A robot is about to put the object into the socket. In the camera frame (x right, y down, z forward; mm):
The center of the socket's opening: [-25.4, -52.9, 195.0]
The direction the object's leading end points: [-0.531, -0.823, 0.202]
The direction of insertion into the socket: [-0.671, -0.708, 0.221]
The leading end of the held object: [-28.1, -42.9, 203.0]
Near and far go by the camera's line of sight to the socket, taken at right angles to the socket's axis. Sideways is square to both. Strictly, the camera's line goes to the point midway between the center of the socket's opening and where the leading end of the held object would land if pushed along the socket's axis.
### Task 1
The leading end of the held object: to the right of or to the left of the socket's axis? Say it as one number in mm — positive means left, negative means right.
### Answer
+9.5

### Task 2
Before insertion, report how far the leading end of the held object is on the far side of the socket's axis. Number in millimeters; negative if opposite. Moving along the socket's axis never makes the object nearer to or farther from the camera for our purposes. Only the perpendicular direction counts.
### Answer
+8.3

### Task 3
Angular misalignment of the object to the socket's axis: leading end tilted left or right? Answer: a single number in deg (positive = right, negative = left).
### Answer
+10.5
